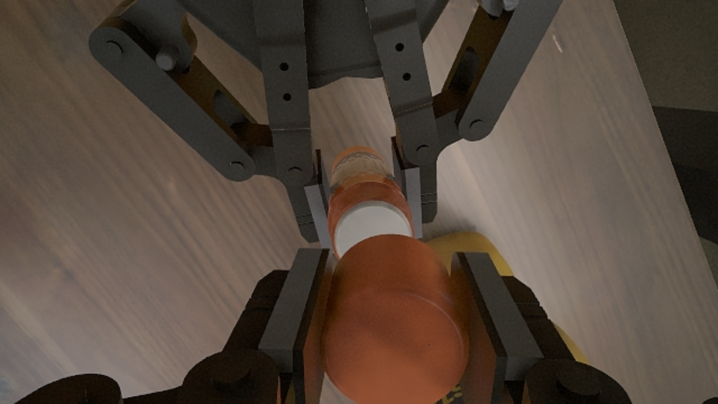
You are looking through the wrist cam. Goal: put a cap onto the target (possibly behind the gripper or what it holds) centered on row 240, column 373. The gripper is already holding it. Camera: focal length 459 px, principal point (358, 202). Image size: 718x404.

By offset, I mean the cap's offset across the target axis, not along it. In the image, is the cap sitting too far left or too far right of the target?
Right
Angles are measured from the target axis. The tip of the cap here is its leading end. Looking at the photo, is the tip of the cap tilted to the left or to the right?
To the right.
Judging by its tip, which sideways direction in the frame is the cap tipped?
Right
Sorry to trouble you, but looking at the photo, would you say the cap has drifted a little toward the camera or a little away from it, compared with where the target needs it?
away
